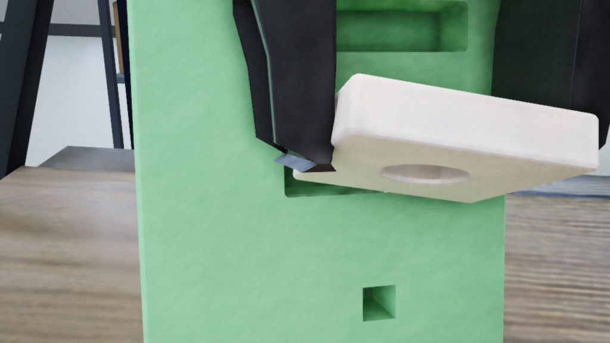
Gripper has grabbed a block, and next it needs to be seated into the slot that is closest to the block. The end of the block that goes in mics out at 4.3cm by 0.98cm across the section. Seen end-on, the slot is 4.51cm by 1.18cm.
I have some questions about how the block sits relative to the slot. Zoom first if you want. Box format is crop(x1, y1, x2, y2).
crop(190, 3, 530, 343)
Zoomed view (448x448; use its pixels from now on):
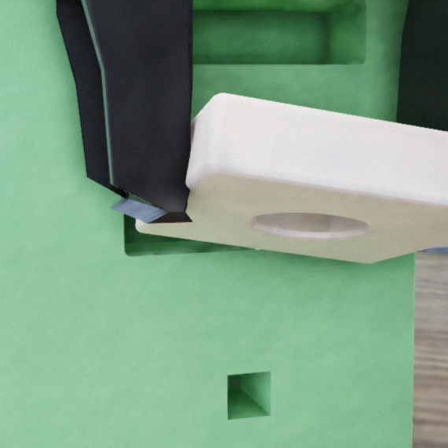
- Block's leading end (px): (257, 221)
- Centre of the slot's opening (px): (248, 217)
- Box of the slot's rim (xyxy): [123, 180, 364, 256]
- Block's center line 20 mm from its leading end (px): (304, 198)
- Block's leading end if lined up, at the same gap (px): (257, 219)
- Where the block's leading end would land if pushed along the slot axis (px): (248, 219)
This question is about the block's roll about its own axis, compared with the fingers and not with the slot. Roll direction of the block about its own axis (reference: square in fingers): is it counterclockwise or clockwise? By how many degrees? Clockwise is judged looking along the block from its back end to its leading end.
Clockwise, 10°
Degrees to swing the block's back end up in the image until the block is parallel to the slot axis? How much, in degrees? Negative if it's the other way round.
-15
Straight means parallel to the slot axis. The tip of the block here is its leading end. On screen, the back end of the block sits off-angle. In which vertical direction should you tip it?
Down
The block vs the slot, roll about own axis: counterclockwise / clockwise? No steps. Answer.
Clockwise
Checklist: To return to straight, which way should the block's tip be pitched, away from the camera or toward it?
The tip should be pitched 4° toward the camera.
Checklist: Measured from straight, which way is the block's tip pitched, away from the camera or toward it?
The tip is pitched 4° away from the camera.
